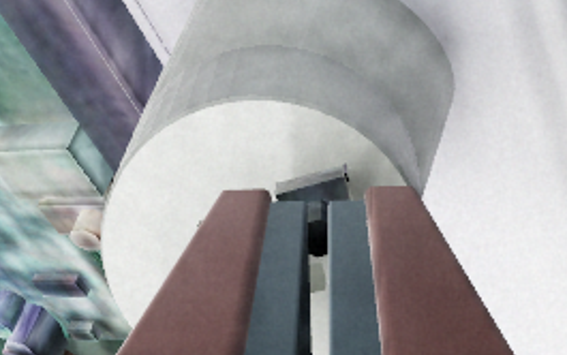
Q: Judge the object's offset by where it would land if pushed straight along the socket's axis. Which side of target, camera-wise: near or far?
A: Near.

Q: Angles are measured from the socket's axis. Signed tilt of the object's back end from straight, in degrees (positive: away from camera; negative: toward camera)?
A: -6°

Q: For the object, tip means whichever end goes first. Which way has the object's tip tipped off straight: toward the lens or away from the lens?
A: Away from the lens, by 6°.

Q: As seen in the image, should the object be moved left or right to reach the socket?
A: Left

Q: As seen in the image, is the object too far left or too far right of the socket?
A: Too far right
